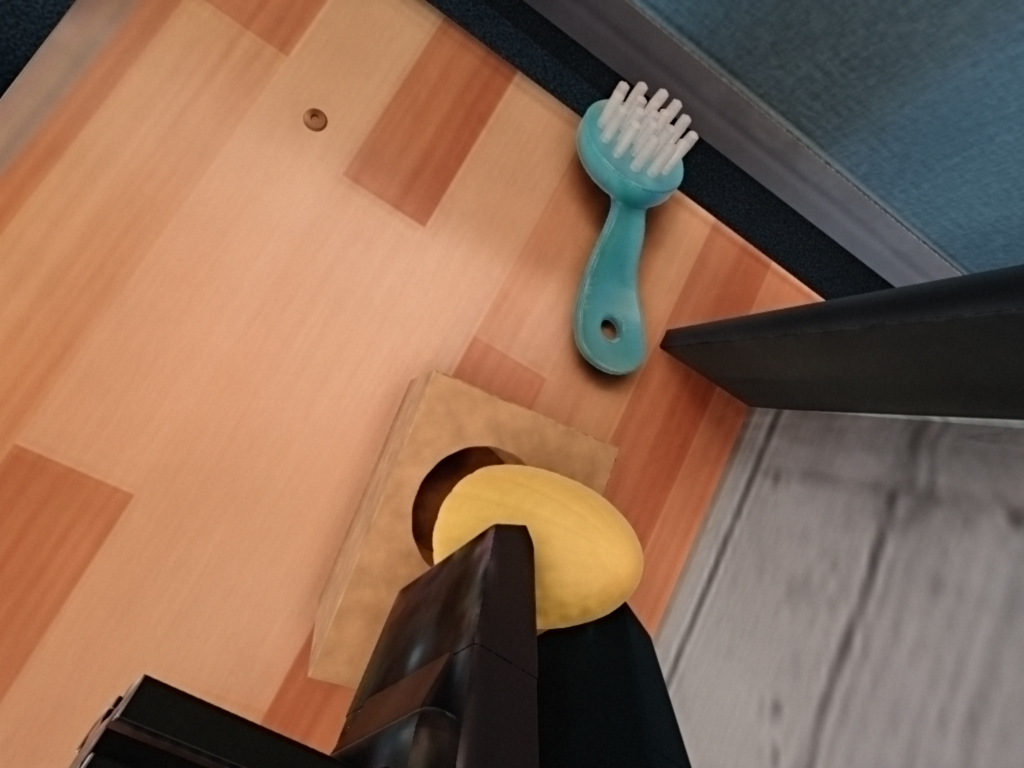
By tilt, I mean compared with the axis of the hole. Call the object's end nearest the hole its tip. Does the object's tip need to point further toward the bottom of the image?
No

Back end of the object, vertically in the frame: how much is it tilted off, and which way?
7°, up

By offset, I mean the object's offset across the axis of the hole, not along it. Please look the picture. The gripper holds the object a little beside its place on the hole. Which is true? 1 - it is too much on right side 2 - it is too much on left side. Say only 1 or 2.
1

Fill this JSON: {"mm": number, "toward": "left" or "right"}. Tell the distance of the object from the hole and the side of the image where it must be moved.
{"mm": 2, "toward": "left"}

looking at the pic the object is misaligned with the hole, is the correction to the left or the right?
to the left

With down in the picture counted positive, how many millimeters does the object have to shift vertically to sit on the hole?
-3 mm

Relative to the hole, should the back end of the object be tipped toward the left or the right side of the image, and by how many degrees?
Toward the left side, 12 degrees
